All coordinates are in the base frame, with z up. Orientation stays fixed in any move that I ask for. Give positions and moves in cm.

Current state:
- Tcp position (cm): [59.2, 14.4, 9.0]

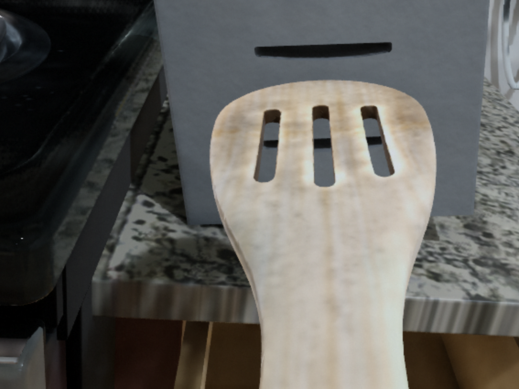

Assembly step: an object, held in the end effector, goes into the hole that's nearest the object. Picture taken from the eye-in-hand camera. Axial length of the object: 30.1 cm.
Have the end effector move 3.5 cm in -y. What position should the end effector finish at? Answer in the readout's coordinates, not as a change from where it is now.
[59.2, 10.9, 9.0]
